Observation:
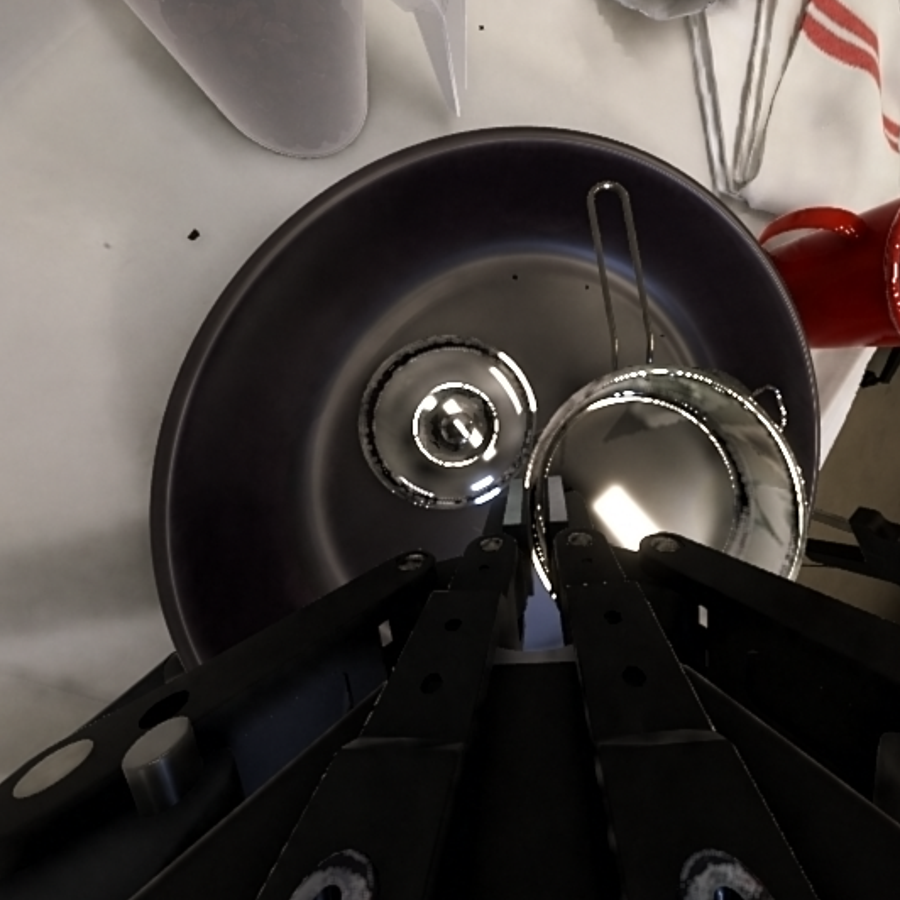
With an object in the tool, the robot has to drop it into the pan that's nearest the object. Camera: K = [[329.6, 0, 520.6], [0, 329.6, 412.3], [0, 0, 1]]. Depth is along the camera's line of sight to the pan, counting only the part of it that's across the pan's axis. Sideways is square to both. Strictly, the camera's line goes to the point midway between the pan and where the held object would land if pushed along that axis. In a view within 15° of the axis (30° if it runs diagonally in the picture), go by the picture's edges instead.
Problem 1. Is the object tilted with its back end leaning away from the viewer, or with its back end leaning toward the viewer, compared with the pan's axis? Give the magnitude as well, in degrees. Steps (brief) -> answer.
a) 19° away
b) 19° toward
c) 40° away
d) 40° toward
If it were straight, the object would be seen about 42° from end-on
It's seen about 23° from end-on
Its back end leans 42 - 23 = 19° toward the viewer, so its leading end points away from the viewer
=> b
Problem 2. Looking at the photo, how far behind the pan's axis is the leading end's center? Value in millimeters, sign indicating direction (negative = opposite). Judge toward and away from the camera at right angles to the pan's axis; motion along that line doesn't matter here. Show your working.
Leading end at (639, 496), pan at (592, 503)
Gap along the axis ≈ 19.8 mm
Pushed straight in, it lands at (611, 481)
Its miss has a component of 6.4 px away from the viewer
Scale that way ≈ 1.82 px/mm
Offset = 6.4 / 1.82 = 3.5 mm
=> +3.5
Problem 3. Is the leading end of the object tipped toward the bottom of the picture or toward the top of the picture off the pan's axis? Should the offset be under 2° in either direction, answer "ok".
down
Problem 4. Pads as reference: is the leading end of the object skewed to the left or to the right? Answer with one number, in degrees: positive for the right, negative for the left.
-7
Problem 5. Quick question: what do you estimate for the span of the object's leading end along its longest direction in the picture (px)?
219 px
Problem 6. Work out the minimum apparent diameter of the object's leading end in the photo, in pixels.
206 px
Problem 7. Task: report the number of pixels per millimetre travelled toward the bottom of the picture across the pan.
2.2
